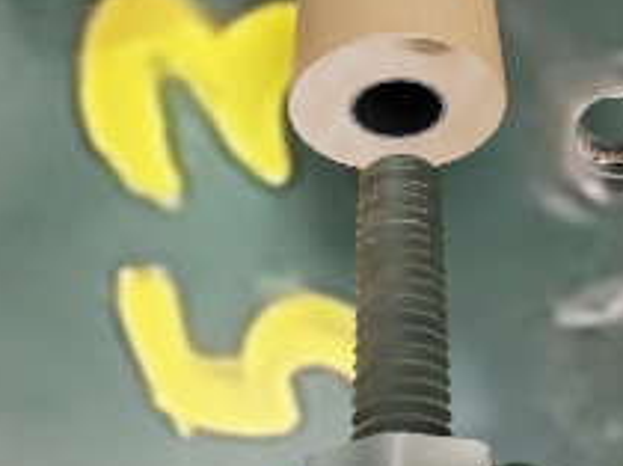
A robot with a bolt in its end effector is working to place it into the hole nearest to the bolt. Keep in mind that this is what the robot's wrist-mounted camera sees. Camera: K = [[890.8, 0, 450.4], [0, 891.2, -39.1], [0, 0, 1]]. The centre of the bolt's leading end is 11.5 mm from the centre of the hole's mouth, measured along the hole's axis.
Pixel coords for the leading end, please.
(399, 173)
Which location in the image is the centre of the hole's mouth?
(397, 109)
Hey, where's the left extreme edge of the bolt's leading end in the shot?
(358, 175)
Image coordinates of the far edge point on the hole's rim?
(398, 136)
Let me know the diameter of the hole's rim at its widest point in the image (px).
90 px
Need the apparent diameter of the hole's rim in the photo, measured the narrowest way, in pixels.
55 px
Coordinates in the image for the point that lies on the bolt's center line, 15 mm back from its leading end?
(400, 302)
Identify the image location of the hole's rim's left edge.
(353, 110)
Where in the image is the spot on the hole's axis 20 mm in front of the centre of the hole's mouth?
(400, 257)
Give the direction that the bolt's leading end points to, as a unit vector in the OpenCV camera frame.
[-0.05, -0.69, 0.72]
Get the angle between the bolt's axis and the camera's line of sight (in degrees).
57°
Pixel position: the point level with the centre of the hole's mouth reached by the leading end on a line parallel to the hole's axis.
(398, 93)
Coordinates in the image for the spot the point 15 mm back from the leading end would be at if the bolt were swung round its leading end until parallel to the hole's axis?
(402, 301)
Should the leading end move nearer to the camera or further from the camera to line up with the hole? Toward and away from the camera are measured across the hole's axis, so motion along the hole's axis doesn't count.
Further
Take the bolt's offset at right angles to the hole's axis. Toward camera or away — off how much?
3.2 mm toward the camera.
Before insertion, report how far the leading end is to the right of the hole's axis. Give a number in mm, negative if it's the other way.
0.1
